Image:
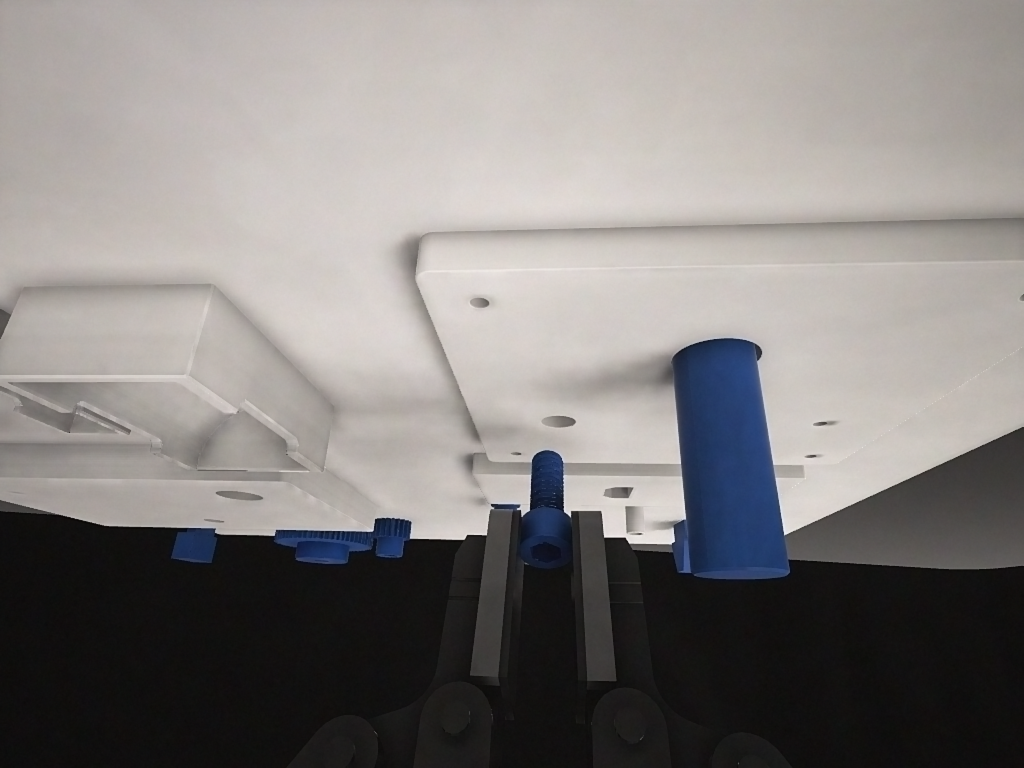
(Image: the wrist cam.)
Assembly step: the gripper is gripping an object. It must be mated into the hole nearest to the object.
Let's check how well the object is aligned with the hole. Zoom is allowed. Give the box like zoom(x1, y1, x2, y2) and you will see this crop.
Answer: zoom(450, 390, 640, 580)
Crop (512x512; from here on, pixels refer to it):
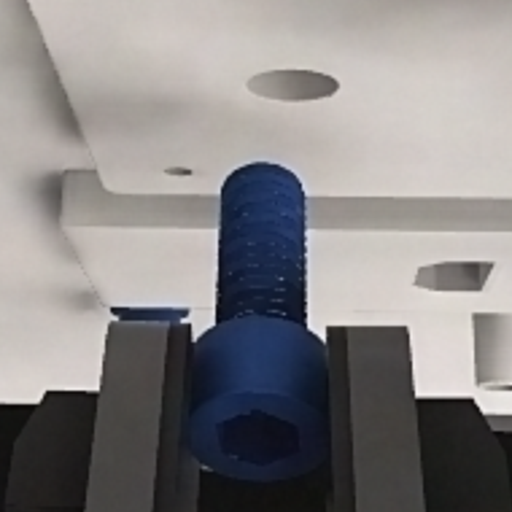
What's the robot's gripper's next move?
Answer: Tilt the object's rear end 27 degrees away from the viewer, pivoting on its leading end. Move the object 2.8 mm to the right and 1.7 mm toward the viewer. Then guide it straight in.
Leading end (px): [263, 192]
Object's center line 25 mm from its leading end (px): [259, 406]
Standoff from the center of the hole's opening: 10.4 mm
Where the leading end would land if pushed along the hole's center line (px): [263, 92]
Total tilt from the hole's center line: 27 degrees
